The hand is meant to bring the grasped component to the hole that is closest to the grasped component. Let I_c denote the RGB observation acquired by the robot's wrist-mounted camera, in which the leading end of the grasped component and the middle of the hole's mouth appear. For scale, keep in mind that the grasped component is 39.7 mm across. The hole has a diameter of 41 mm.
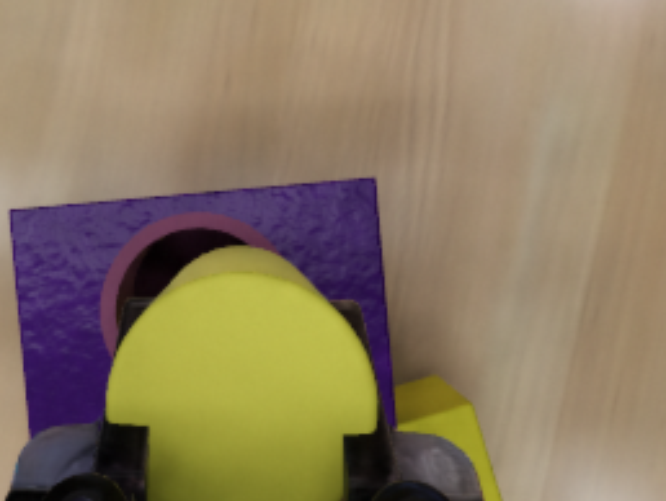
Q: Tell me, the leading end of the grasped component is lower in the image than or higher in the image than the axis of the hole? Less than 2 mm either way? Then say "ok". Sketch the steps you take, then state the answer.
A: Leading end at (240, 327), hole at (199, 311)
Gap along the axis ≈ 0.5 mm
Pushed straight in, it lands at (240, 326)
Its miss has a component of 14.9 px down in the image
Scale that way ≈ 4.08 px/mm
Offset = 14.9 / 4.08 = 3.7 mm
So: lower
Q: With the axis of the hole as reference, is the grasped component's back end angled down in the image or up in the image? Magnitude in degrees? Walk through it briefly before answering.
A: Leading end at (240, 327)
50 mm back along its center line: (241, 370)
If it were straight, that would be at (245, 371)
The difference has a component of 0.6 px up in the image
At about 5.59 px/mm, that's 0.6 / 5.59 = 0.1 mm
Its back end leans asin(0.1 / 50) = 0° that way
So: 0°
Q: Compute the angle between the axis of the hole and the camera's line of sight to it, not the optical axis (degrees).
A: 8°
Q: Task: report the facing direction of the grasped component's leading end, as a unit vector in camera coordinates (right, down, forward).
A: [0.03, -0.01, 1.00]
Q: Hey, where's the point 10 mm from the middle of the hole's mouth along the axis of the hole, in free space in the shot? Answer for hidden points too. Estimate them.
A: (197, 317)
